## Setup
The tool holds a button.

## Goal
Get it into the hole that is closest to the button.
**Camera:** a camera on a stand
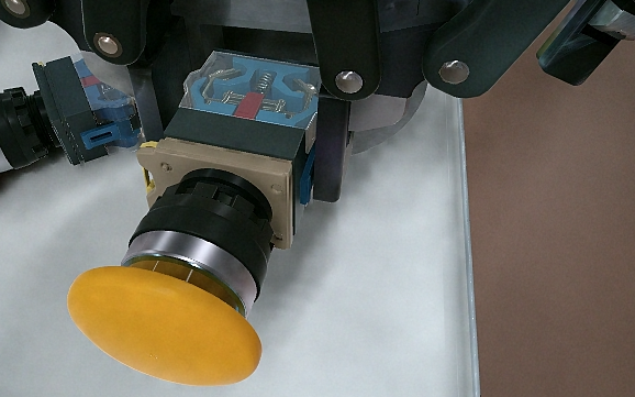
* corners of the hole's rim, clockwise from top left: (198, 23), (351, 36), (344, 118), (214, 105)
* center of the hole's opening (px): (276, 74)
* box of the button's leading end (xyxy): [216, 44, 332, 142]
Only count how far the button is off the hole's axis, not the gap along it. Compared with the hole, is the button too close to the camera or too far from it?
Too far
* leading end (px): (274, 95)
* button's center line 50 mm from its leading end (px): (211, 232)
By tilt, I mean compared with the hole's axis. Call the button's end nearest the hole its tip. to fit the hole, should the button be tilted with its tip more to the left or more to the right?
left
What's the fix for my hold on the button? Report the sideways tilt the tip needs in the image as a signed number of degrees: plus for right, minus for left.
-8°
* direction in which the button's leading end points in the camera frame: [0.27, -0.71, 0.65]
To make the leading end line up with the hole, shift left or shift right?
left
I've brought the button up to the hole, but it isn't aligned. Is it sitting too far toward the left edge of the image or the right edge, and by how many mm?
The right edge, 0.9 mm
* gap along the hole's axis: 5.3 mm
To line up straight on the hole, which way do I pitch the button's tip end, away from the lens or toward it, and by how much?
Toward the lens, 7°
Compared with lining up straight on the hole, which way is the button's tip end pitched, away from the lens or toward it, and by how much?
Away from the lens, 7°
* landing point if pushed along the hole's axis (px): (277, 82)
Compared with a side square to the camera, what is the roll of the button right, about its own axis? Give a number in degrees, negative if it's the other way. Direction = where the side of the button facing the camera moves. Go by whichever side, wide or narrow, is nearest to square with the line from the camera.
-21
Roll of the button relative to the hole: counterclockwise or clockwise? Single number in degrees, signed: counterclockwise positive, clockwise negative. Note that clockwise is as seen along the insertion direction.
1
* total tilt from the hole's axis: 10 deg
